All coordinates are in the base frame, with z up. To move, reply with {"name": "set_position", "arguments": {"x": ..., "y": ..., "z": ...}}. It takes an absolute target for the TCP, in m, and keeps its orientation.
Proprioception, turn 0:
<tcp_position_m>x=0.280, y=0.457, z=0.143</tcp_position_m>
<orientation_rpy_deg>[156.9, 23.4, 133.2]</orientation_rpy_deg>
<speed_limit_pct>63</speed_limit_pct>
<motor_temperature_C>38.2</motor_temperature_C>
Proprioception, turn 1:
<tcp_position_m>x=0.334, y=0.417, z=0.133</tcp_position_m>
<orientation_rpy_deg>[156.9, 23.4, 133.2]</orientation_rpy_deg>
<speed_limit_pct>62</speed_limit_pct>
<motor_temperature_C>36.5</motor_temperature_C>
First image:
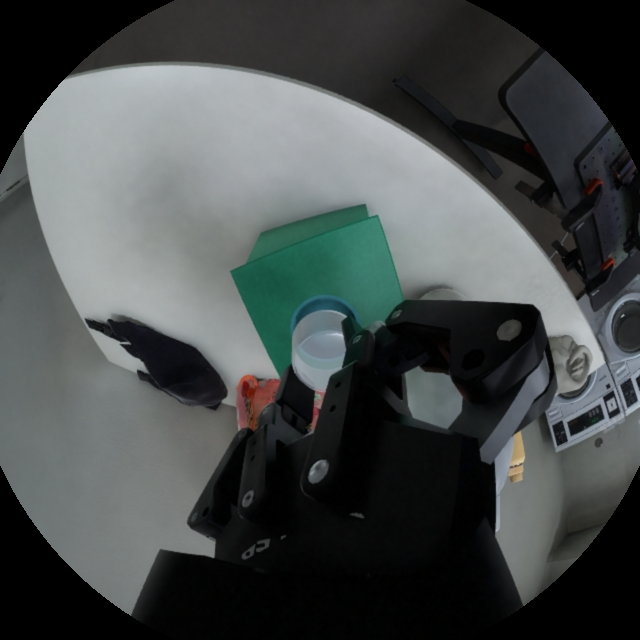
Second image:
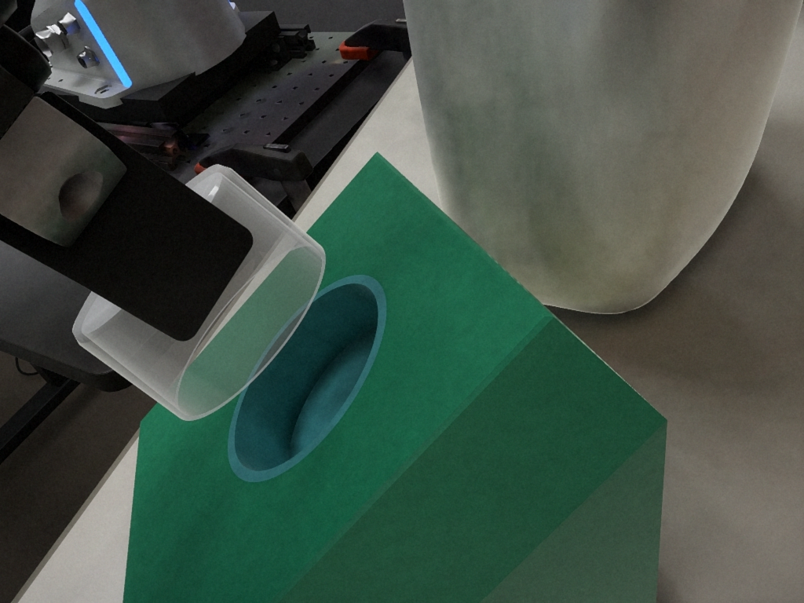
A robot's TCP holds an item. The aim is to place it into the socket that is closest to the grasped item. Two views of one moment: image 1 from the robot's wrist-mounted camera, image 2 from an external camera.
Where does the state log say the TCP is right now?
x=0.334, y=0.417, z=0.133
